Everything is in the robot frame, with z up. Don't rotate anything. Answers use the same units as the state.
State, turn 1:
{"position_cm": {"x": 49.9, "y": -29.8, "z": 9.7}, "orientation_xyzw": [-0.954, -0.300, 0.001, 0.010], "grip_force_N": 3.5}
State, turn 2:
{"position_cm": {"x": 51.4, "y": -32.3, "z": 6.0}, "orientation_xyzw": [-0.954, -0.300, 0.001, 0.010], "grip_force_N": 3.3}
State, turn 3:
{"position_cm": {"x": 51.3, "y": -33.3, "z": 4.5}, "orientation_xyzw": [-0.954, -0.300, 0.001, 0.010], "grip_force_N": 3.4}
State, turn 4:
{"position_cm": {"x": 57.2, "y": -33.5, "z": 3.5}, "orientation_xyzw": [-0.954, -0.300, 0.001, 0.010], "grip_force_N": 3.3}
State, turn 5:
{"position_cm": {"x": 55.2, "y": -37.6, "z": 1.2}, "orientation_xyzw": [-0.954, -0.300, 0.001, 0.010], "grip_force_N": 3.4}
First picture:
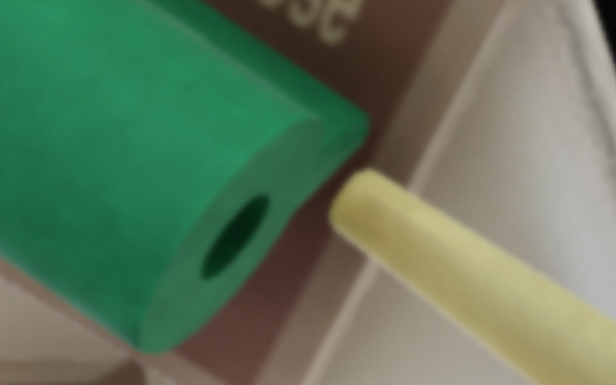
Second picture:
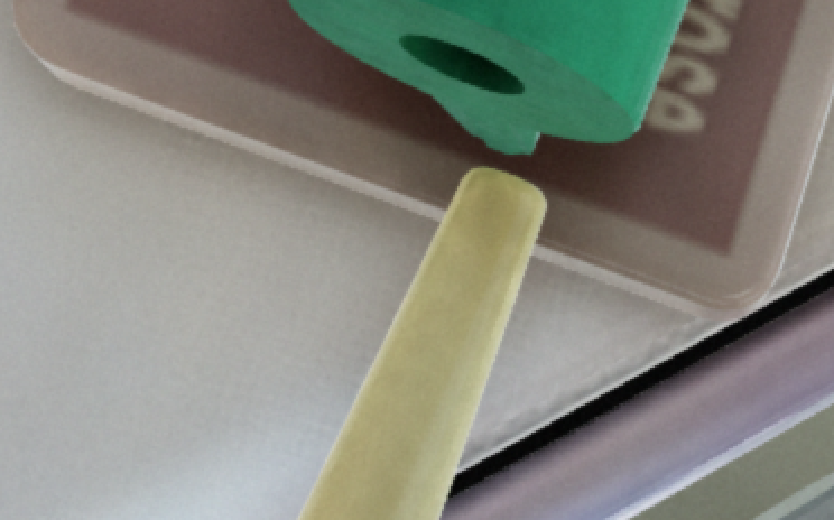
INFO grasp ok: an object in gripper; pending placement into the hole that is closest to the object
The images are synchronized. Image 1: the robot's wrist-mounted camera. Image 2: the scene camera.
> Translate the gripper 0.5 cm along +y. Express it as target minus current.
{"x": 0.0, "y": 0.5, "z": 0.0}
